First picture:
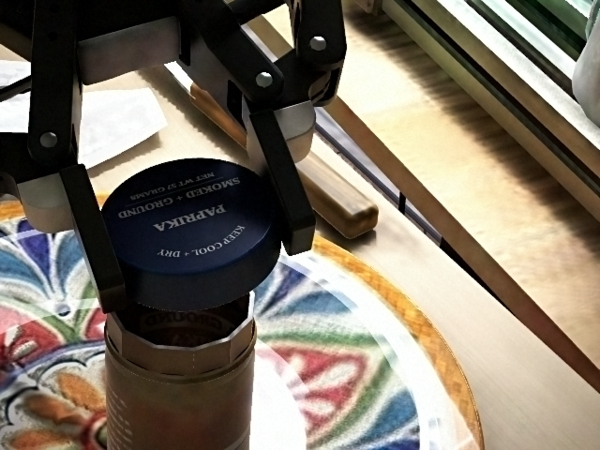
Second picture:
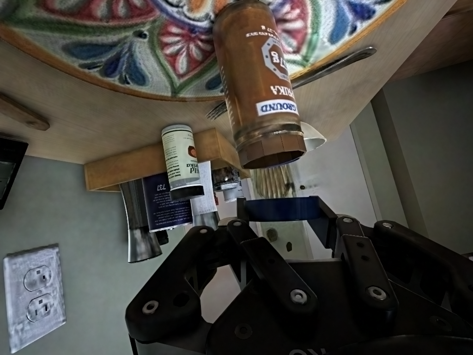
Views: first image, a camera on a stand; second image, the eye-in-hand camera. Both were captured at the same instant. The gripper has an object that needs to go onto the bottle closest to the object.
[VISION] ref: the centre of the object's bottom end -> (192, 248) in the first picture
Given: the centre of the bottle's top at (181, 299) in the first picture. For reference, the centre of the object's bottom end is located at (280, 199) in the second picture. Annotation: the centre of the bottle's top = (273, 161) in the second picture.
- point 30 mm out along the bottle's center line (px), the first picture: (183, 221)
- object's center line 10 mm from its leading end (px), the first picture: (188, 222)
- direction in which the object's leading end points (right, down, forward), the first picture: [0.07, 0.75, 0.66]
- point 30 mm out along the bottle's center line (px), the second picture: (283, 205)
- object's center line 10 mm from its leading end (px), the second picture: (281, 213)
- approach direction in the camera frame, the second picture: [-0.20, -0.97, 0.13]
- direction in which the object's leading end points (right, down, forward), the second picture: [-0.05, -0.99, 0.13]
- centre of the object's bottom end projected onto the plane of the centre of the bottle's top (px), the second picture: (271, 163)
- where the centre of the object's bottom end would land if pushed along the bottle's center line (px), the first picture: (190, 315)
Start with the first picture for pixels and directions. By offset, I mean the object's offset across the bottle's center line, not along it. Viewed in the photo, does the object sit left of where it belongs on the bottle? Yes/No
No
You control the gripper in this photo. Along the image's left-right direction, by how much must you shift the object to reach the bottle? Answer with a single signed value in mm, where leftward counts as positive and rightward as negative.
+2.8 mm
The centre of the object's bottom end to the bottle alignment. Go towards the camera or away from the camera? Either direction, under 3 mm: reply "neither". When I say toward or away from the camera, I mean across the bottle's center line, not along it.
away
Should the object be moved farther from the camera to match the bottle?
Yes
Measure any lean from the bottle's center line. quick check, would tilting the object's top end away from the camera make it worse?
no
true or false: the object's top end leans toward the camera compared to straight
true
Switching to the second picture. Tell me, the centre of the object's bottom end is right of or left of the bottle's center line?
left
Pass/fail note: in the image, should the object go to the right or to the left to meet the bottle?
To the right
